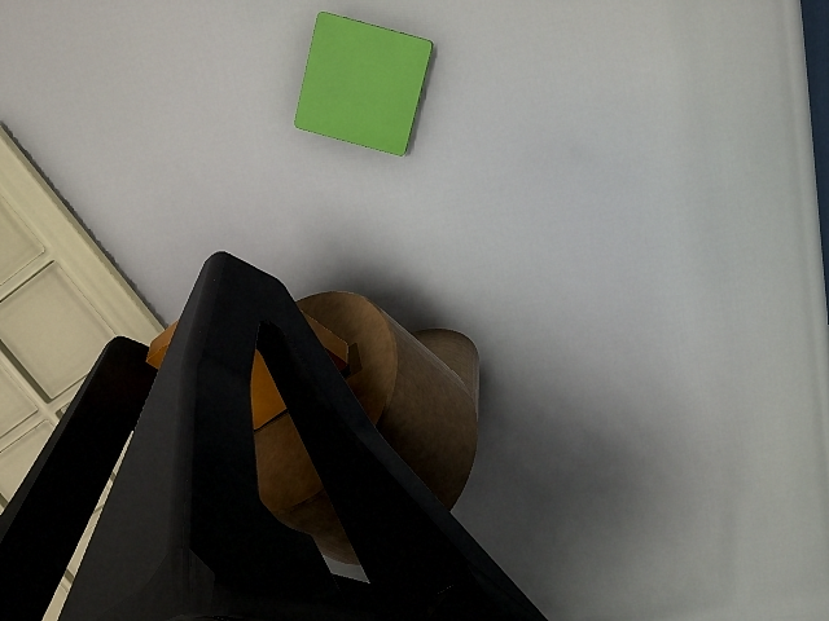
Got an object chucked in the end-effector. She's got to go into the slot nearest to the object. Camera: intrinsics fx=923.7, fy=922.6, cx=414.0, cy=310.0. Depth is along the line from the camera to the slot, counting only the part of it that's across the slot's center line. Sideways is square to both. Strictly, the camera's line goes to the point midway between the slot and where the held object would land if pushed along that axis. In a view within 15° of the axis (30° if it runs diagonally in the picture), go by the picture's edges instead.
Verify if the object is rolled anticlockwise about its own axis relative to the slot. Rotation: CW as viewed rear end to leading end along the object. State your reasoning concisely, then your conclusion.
Across its leading end, its midline runs from [255, 421] to [350, 355]
Matched to the slot, that would run from [255, 425] to [350, 351]
So it's rolled about 4° clockwise
Final answer: No
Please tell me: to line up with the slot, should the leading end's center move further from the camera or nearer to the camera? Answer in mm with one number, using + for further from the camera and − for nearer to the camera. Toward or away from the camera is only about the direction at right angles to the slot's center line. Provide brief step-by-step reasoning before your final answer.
Leading end at [301, 389], slot at [293, 395]
Gap along the axis ≈ 2.9 mm
Pushed straight in, it lands at [311, 396]
Its miss has a component of 14.9 px nearer to the camera
Scale that way ≈ 3.46 px/mm
Offset = 14.9 / 3.46 = 4.3 mm
Final answer: 4.3
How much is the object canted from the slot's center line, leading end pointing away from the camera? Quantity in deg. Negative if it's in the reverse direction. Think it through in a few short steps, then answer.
Leading end at [301, 389]
10 mm back along its center line: [260, 362]
If it were straight, that would be at [266, 365]
The difference has a component of 7.4 px further from the camera
At about 3.44 px/mm, that's 7.4 / 3.44 = 2.2 mm
Its rear end leans asin(2.2 / 10) = 13° that way, so its leading end points nearer to the camera
Final answer: -13
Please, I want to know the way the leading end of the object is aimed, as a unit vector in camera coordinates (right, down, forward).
[0.67, 0.53, 0.51]
